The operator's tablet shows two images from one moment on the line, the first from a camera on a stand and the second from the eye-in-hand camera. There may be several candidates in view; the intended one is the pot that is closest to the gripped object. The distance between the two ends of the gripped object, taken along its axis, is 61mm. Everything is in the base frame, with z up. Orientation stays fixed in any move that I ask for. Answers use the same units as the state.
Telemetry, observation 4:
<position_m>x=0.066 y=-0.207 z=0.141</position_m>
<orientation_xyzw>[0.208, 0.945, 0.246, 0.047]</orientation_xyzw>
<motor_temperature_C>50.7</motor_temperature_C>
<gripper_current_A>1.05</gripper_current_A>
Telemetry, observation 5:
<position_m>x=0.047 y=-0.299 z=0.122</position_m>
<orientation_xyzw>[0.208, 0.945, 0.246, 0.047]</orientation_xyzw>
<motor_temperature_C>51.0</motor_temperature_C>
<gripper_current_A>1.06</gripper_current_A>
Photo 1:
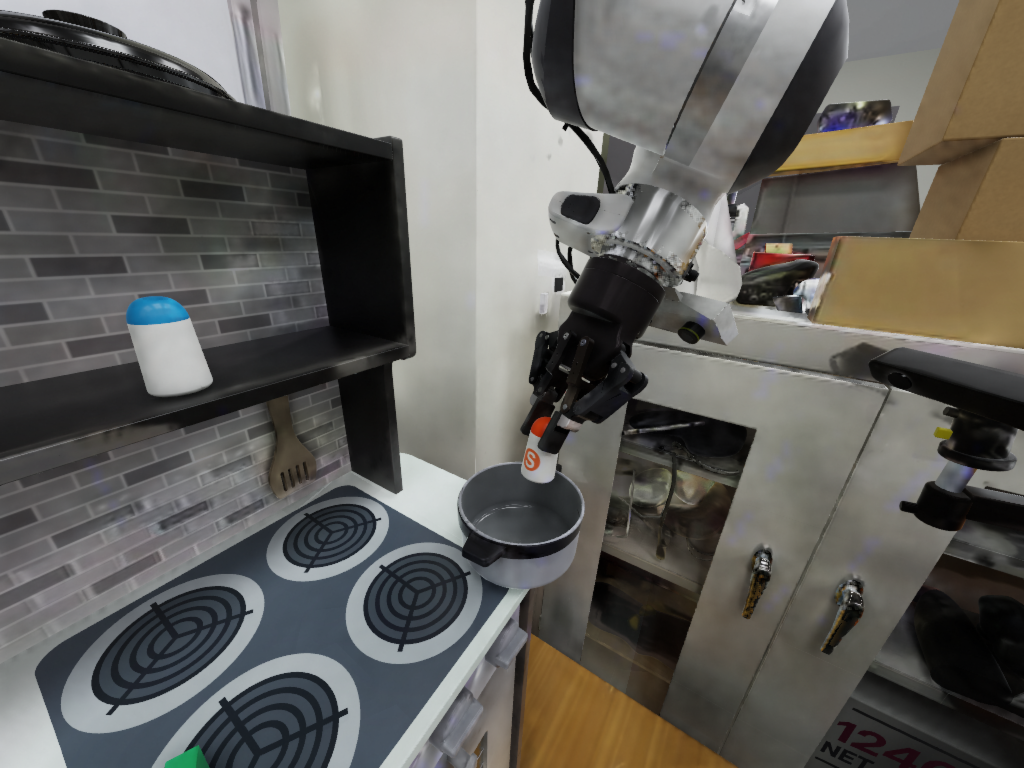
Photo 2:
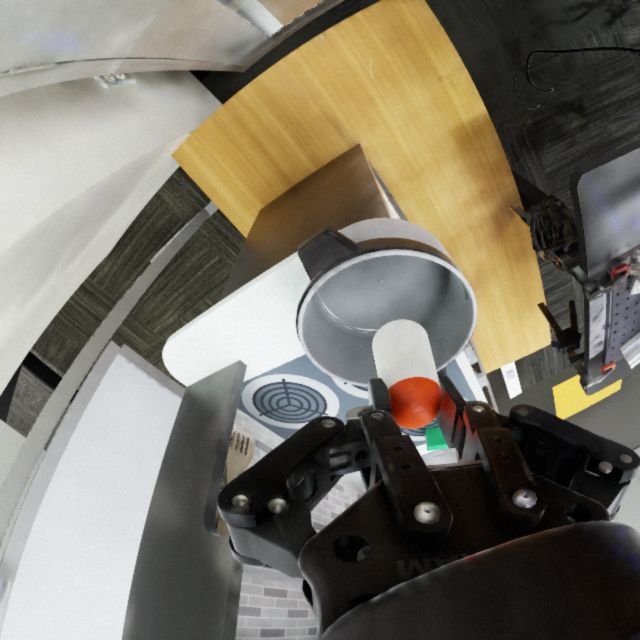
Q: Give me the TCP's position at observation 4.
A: x=0.066 y=-0.207 z=0.141
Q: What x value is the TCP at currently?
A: 0.047
